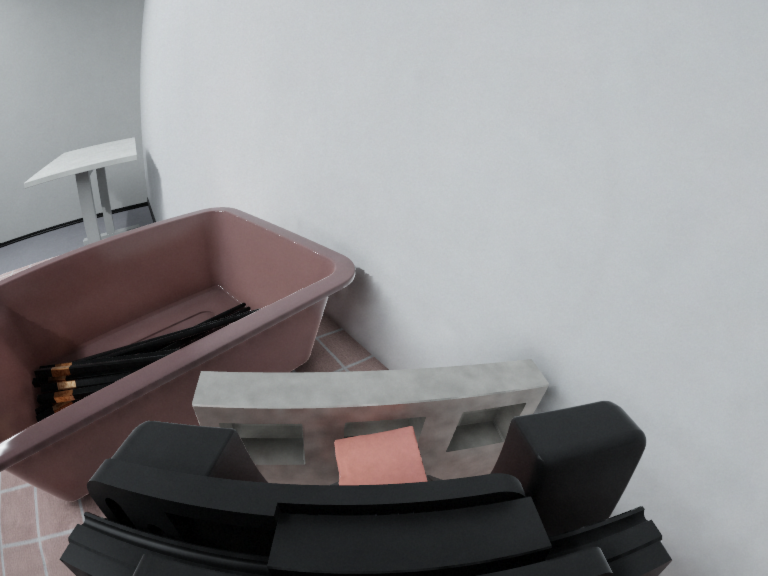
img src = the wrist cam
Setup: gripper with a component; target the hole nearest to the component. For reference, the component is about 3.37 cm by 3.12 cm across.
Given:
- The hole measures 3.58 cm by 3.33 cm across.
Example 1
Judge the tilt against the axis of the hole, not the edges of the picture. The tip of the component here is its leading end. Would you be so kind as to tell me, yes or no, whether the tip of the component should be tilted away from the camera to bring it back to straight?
Yes

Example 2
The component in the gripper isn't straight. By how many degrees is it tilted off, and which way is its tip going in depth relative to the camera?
5°, tip toward the camera

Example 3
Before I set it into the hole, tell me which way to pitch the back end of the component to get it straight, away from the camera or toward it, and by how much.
Toward the camera by 5°

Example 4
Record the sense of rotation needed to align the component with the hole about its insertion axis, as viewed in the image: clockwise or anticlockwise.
clockwise

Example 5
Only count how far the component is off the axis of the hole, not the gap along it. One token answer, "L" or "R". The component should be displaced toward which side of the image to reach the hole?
R

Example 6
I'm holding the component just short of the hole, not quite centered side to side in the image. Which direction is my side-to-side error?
Leftward.

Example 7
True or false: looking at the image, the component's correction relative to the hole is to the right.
True

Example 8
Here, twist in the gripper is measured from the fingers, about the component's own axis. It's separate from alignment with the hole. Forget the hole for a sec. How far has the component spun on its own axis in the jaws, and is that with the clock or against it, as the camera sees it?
3 degrees against the clock

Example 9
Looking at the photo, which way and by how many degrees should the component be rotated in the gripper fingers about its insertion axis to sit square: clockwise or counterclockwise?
clockwise, 3°
